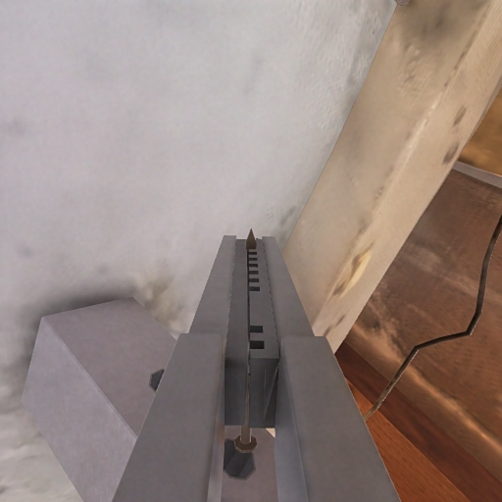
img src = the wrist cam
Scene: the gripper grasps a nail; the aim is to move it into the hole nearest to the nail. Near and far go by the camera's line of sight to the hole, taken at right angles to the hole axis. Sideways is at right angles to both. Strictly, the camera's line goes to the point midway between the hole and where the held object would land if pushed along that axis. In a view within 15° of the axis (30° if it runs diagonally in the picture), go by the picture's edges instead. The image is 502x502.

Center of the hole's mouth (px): [236, 458]
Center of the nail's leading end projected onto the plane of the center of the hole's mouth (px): [237, 458]
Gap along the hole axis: 6.1 mm
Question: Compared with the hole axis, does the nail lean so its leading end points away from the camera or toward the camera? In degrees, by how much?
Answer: Toward, 2°
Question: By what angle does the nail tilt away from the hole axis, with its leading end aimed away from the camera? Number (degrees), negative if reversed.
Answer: -2
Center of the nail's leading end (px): [245, 444]
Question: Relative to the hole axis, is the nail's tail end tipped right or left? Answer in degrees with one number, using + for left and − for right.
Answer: 25
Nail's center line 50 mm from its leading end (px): [250, 273]
